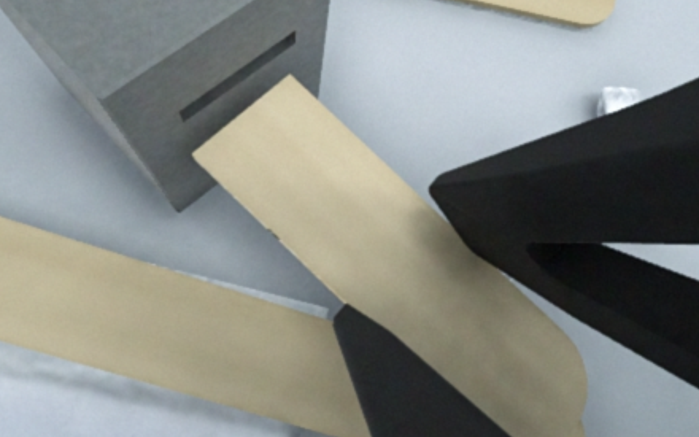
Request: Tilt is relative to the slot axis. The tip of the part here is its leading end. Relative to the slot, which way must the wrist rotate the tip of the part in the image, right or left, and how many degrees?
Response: Right, 4 degrees

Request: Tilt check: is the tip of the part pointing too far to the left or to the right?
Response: left

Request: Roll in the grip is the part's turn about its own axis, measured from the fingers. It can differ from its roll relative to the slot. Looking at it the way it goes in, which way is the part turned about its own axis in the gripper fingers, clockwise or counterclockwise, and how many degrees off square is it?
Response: 7° clockwise

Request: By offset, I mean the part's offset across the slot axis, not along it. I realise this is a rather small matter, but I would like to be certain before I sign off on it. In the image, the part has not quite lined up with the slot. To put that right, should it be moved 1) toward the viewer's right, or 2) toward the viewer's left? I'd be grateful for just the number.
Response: 1

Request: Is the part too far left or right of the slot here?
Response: left

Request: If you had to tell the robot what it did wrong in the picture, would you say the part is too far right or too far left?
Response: I'd say it's too far left.

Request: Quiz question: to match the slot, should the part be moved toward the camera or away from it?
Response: Toward it
